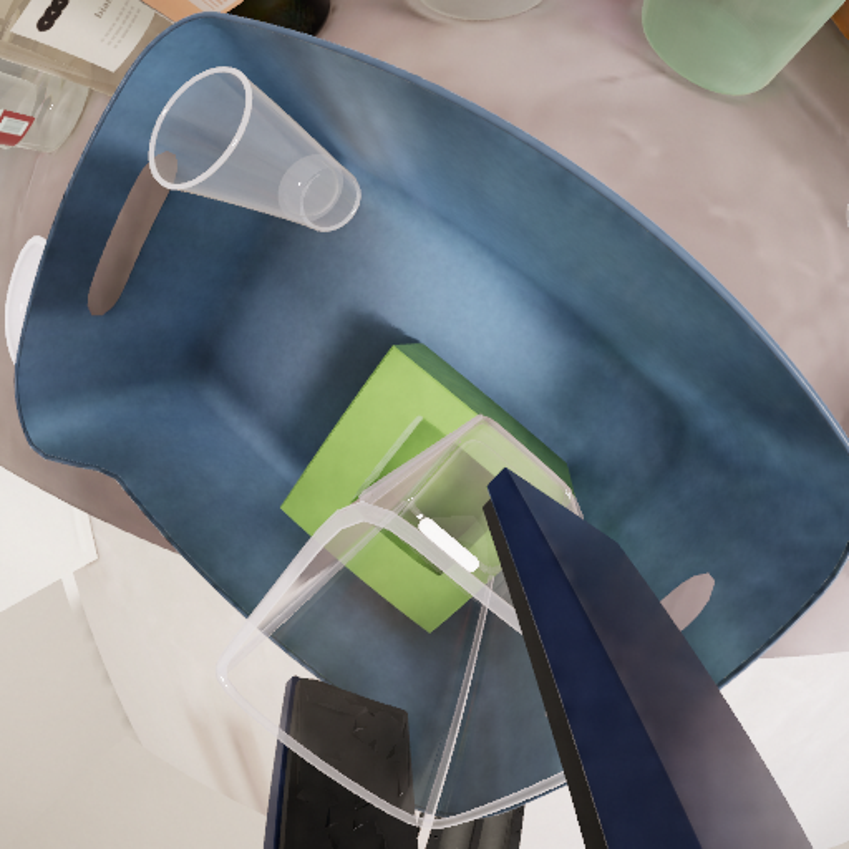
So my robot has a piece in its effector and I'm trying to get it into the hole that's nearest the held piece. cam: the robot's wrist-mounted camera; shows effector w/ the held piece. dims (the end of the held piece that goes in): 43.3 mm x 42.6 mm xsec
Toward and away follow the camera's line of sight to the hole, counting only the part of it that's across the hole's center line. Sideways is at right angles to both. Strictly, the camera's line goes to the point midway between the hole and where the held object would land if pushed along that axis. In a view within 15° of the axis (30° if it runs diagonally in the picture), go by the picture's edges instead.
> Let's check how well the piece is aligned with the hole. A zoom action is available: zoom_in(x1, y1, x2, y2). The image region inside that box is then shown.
zoom_in(200, 319, 730, 849)
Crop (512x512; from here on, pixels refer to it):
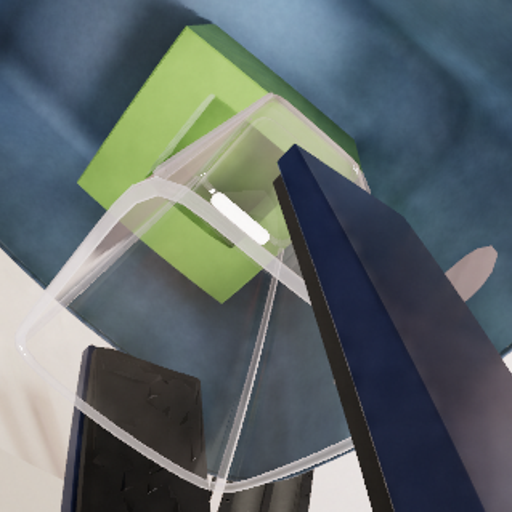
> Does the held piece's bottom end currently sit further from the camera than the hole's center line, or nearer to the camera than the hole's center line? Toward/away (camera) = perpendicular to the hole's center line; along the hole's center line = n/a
nearer
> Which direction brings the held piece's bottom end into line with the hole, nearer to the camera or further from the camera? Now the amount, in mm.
13.4 mm further
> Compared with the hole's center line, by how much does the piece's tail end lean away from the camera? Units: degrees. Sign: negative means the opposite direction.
-1
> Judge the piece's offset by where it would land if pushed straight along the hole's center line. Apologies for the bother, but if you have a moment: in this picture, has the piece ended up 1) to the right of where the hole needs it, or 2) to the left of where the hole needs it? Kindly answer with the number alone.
1
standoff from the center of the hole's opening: 7.4 mm
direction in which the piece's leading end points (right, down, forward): [0.25, -0.17, 0.95]
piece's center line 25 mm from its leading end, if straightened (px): (268, 205)
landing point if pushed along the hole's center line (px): (280, 166)
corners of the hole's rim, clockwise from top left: (210, 90), (309, 172), (230, 251), (141, 178)
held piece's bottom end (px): (278, 173)
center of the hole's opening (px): (221, 176)
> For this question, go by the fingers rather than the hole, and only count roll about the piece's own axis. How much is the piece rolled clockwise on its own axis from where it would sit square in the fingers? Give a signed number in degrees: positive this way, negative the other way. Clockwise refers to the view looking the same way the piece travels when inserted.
0
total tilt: 1 deg
